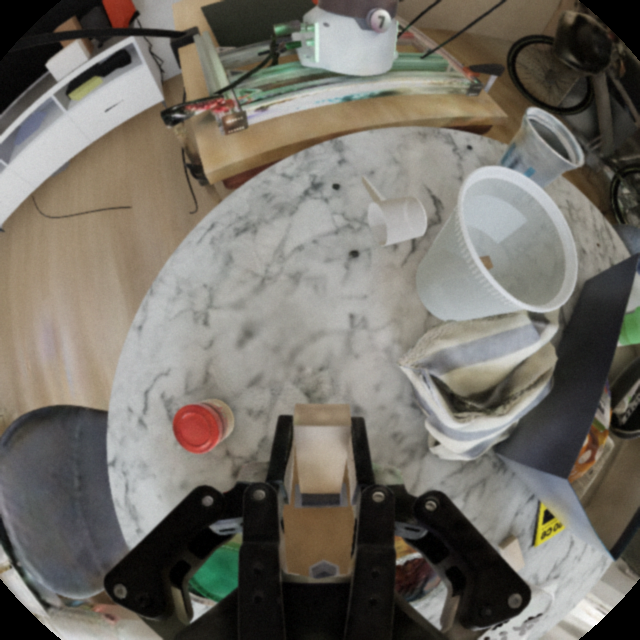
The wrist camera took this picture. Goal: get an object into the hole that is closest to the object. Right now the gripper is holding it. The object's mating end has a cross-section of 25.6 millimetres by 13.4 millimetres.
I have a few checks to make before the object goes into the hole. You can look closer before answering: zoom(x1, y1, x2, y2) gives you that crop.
zoom(190, 350, 390, 550)
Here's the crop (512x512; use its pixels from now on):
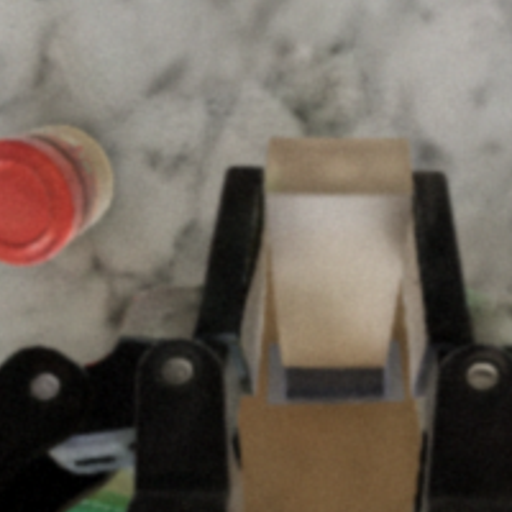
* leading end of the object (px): (333, 345)
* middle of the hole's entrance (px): (335, 372)
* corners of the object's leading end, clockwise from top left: (284, 321), (383, 322), (385, 367), (282, 367)
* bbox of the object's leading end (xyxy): [282, 321, 385, 367]
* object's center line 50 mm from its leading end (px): (336, 243)
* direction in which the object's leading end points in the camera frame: [-0.01, 0.85, 0.53]
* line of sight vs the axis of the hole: 30 degrees
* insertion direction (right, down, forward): [0.01, 0.91, 0.41]
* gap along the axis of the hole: 10 mm
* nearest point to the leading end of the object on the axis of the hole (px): (334, 353)
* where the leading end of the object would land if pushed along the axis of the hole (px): (334, 364)
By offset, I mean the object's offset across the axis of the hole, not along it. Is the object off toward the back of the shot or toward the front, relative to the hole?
Toward the back
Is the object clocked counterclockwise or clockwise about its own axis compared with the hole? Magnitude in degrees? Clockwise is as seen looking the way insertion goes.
clockwise, 2 degrees
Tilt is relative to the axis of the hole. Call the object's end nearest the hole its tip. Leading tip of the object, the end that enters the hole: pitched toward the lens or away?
Away
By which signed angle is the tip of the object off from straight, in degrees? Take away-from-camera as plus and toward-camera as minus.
+8°
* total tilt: 8 degrees
